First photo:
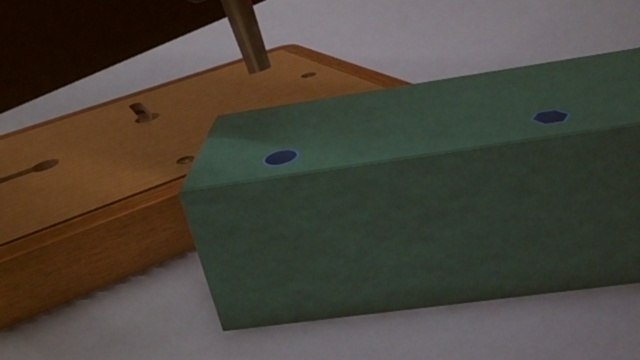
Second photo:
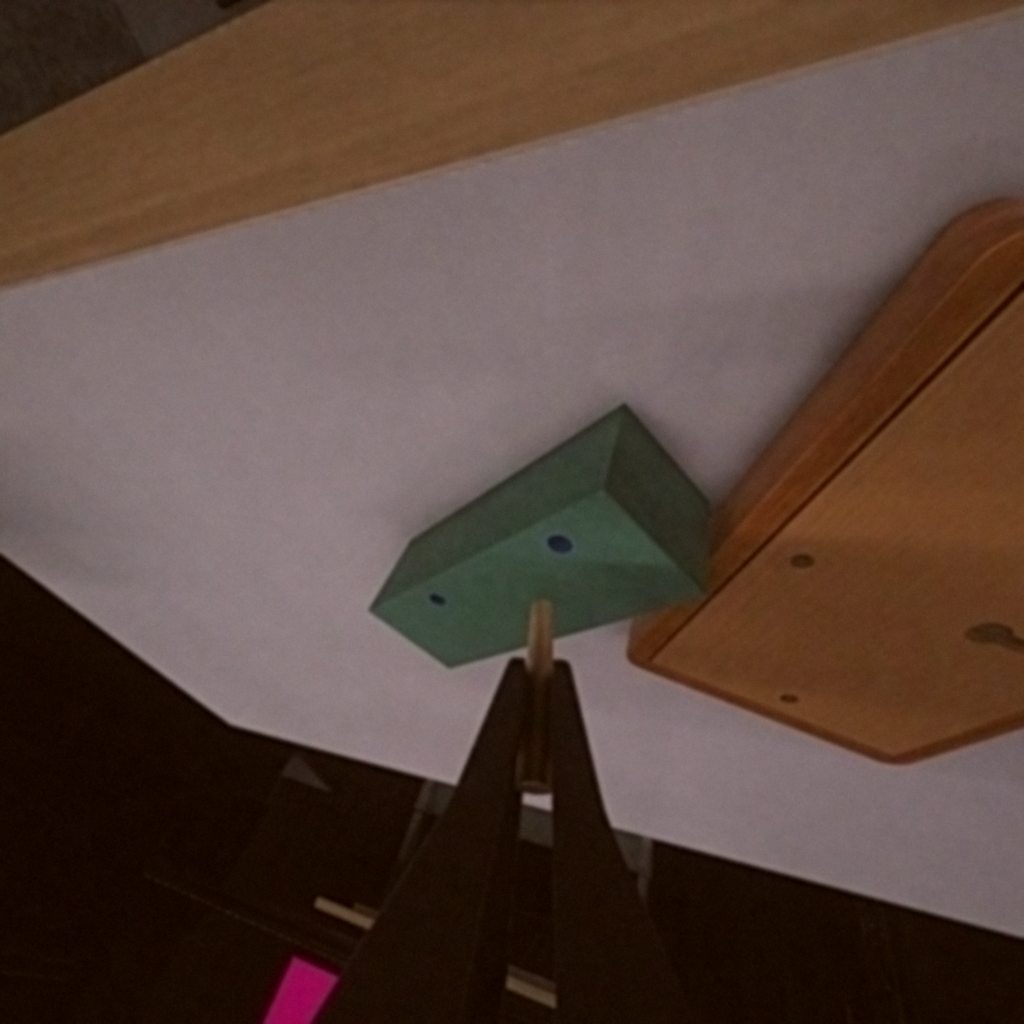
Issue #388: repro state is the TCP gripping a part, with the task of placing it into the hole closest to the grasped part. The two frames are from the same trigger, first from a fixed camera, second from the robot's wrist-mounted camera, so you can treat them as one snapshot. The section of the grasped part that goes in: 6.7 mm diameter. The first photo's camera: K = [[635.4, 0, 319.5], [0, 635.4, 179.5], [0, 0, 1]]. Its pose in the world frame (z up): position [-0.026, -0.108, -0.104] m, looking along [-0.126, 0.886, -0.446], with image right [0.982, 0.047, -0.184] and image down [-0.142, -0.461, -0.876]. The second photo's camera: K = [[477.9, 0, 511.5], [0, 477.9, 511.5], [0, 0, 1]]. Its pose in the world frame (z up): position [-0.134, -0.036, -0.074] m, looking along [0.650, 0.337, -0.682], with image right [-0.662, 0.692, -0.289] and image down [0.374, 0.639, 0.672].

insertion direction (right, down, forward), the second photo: [0.29, -0.67, 0.68]
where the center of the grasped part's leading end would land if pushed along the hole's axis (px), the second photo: x=560, y=545
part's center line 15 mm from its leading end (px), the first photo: x=236, y=1
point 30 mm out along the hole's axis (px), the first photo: x=250, y=29
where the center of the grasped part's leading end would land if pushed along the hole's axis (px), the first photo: x=280, y=156
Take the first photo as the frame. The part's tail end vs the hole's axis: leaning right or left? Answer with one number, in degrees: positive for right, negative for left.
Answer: -5.7
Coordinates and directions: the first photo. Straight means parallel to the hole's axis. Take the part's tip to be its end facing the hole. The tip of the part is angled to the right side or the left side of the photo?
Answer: It is angled to the right side.
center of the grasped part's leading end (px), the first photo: x=260, y=70
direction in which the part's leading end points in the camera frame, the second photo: [0.08, -0.71, 0.70]
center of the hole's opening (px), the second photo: x=559, y=544
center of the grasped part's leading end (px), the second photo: x=542, y=605
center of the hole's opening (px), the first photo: x=280, y=157
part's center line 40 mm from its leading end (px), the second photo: x=535, y=785
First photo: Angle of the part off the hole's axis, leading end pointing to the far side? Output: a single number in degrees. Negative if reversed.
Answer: -11.2
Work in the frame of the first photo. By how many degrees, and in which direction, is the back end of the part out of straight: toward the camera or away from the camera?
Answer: 11.2°, away from the camera
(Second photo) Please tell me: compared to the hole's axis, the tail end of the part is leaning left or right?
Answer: right
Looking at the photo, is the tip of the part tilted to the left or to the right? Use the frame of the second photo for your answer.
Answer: To the left.
